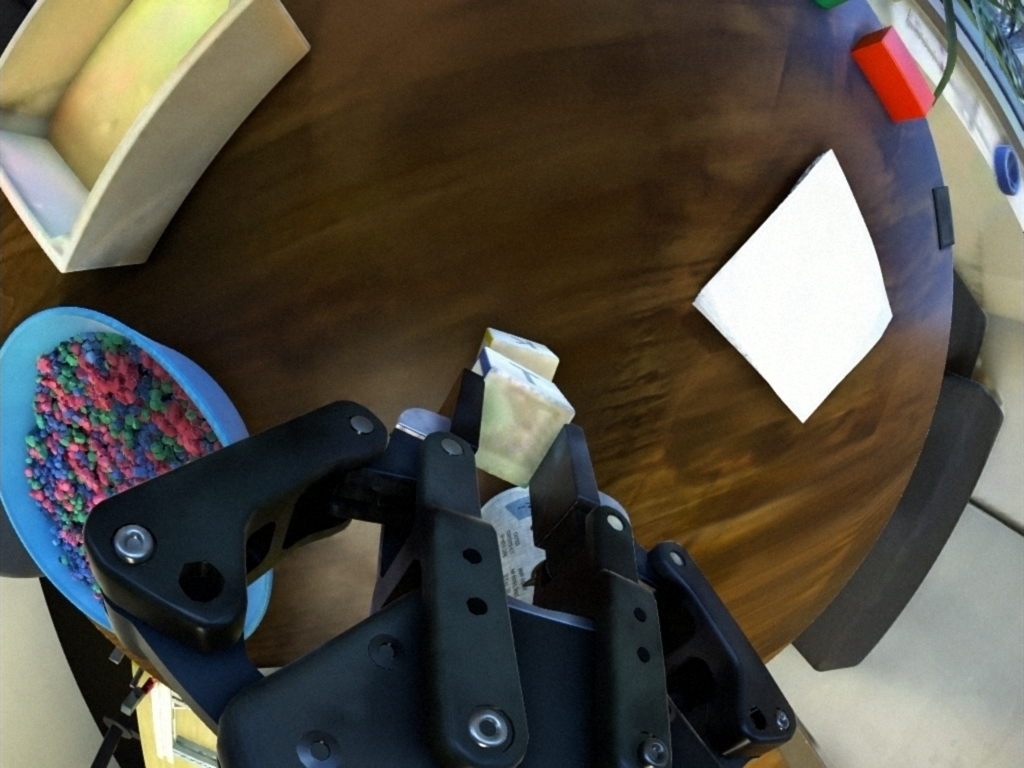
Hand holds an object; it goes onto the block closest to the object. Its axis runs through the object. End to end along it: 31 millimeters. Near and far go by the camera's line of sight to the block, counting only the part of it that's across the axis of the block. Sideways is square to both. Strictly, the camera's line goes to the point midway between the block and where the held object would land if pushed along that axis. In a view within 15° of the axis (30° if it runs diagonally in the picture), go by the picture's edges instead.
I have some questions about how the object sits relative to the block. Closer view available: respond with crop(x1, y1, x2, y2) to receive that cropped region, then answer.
crop(360, 290, 580, 510)
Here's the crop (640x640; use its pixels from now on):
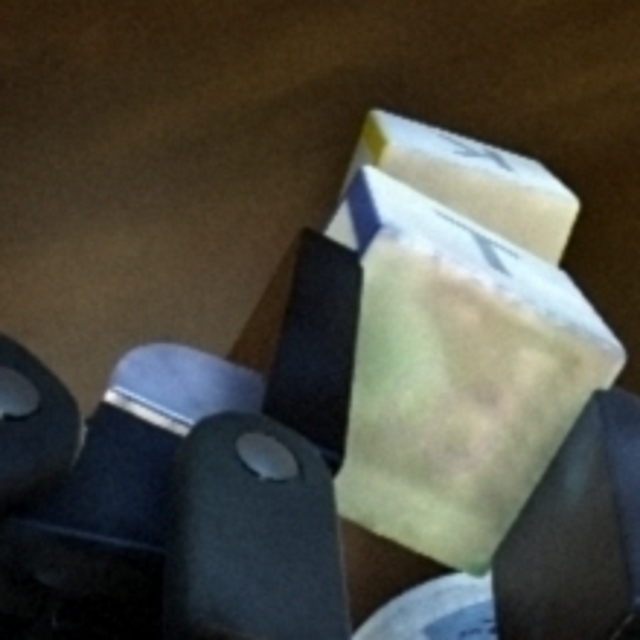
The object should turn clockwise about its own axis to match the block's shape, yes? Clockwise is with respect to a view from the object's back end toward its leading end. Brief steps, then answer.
Across its leading end, its midline runs from (347, 419) to (466, 217)
Matched to the block, that would run from (368, 427) to (445, 208)
So it's rolled about 11° clockwise
Answer: No
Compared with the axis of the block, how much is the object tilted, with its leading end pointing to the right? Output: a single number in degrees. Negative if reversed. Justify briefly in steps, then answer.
Leading end at (405, 320)
30 mm back along its center line: (437, 408)
If it were straight, that would be at (439, 409)
The difference has a component of 2.2 px to the left
At about 9.76 px/mm, that's 2.2 / 9.76 = 0.2 mm
Its back end leans asin(0.2 / 30) = 0° that way
Answer: 0
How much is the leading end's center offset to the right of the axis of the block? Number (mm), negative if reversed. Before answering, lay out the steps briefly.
Leading end at (405, 320), block at (452, 267)
Gap along the axis ≈ 21.9 mm
Pushed straight on, it lands at (387, 272)
Its miss has a component of 60.4 px to the left
Scale that way ≈ 7.16 px/mm
Offset = 60.4 / 7.16 = 8.4 mm
Answer: -8.4
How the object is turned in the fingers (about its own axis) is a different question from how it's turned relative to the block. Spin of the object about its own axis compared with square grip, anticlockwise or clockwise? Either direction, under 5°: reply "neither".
neither
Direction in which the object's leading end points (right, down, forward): [-0.13, -0.27, 0.95]
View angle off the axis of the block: 18°
